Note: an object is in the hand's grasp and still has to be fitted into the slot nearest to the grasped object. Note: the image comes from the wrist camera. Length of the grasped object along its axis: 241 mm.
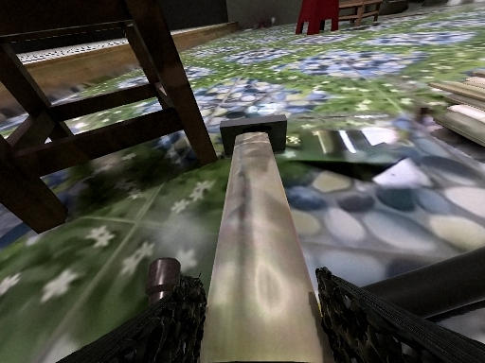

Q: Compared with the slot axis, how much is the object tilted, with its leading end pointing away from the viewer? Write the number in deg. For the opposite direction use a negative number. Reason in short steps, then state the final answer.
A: Leading end at (251, 135)
50 mm back along its center line: (252, 147)
If it were straight, that would be at (252, 154)
The difference has a component of 6.5 px toward the viewer
At about 0.68 px/mm, that's 6.5 / 0.68 = 9.6 mm
Its back end leans asin(9.6 / 50) = 11° that way, so its leading end points away from the viewer
Final answer: 11
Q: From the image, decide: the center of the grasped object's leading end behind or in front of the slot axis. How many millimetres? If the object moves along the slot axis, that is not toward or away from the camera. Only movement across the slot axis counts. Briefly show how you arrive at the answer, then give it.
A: Leading end at (251, 135), slot at (256, 128)
Gap along the axis ≈ 32.3 mm
Pushed straight in, it lands at (250, 125)
Its miss has a component of 3.6 px toward the viewer
Scale that way ≈ 0.58 px/mm
Offset = 3.6 / 0.58 = 6.2 mm
Final answer: in front, 6.2 mm
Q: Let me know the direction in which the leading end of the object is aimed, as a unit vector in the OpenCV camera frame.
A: [0.03, -0.53, 0.85]
